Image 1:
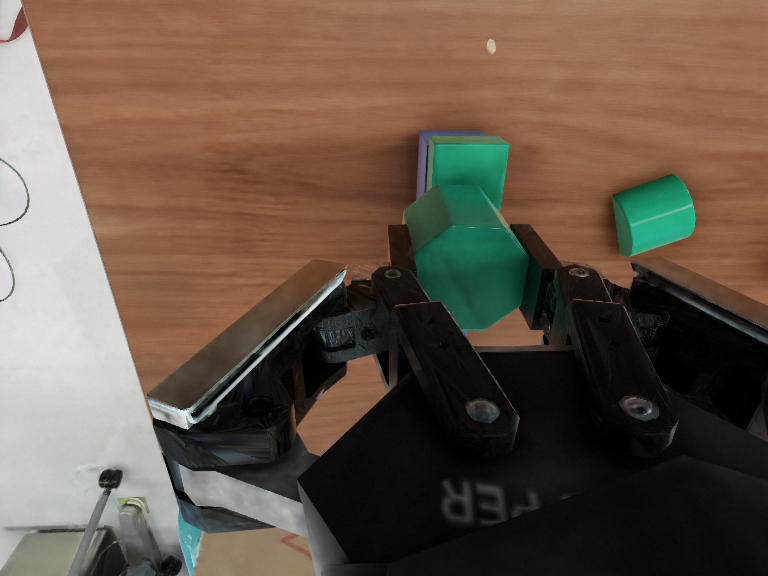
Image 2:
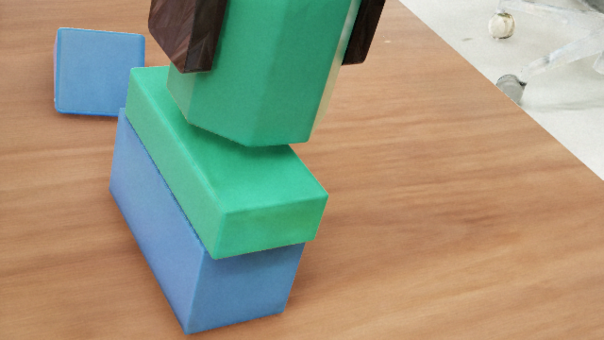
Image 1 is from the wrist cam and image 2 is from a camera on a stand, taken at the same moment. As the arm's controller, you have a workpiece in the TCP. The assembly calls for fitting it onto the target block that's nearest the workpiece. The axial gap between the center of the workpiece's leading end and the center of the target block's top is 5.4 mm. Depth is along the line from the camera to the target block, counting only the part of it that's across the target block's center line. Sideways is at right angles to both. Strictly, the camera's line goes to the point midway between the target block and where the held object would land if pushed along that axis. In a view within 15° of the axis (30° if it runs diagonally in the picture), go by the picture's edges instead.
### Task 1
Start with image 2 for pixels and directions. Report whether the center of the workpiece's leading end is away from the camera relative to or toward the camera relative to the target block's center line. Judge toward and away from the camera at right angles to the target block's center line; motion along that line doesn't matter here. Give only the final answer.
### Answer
away

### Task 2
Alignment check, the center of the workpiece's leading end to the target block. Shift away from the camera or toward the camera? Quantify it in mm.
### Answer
5.6 mm toward

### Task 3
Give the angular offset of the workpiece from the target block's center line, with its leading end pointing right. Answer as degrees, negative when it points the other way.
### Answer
-0.4

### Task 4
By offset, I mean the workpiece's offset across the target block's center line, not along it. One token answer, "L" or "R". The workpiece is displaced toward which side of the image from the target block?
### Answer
R

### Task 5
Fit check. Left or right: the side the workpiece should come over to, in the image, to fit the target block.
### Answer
Left
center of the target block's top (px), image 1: [464, 220]
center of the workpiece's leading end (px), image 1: [450, 231]
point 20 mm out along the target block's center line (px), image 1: [474, 241]
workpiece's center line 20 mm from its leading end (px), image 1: [458, 254]
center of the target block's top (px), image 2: [224, 127]
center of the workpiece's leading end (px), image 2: [246, 101]
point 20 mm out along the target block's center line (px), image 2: [240, 58]
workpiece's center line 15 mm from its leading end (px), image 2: [259, 49]
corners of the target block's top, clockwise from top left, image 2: [128, 66], [224, 60], [331, 195], [224, 212]
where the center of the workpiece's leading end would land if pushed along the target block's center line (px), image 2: [242, 119]
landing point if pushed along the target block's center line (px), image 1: [448, 226]
